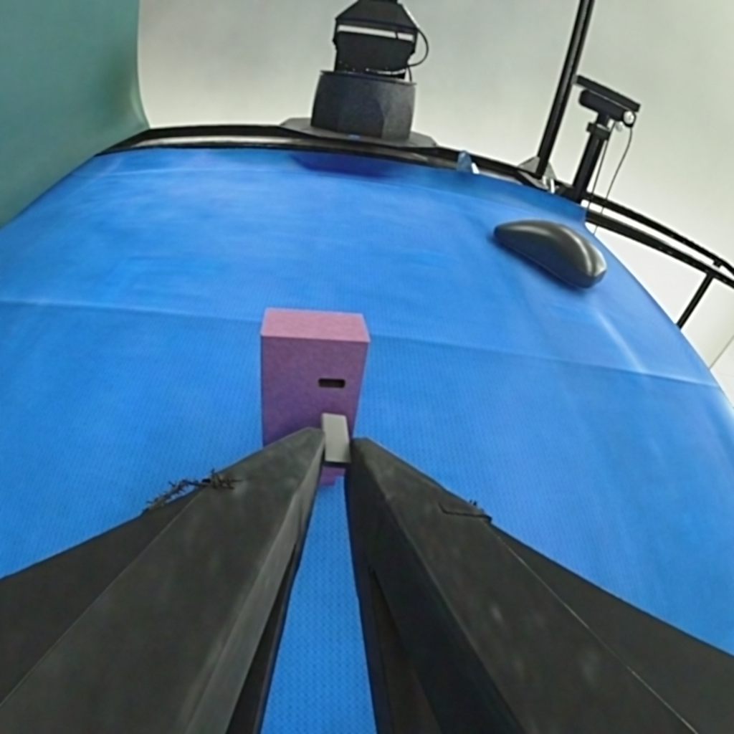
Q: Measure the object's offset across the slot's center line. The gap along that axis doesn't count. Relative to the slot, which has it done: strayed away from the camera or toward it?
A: away

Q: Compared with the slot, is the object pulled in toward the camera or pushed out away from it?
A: Pushed out

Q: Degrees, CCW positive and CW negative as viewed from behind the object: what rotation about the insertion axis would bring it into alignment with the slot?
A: 6°

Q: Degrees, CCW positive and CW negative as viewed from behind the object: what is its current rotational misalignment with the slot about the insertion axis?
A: -6°

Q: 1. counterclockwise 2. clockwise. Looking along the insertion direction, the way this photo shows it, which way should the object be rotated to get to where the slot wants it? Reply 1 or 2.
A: 1

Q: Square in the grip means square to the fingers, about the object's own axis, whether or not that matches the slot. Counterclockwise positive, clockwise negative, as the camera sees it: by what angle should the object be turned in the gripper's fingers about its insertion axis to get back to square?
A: 6°

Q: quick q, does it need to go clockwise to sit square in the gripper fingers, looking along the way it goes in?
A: no

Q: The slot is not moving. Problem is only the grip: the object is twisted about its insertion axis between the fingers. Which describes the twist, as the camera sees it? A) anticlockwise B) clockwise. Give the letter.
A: B
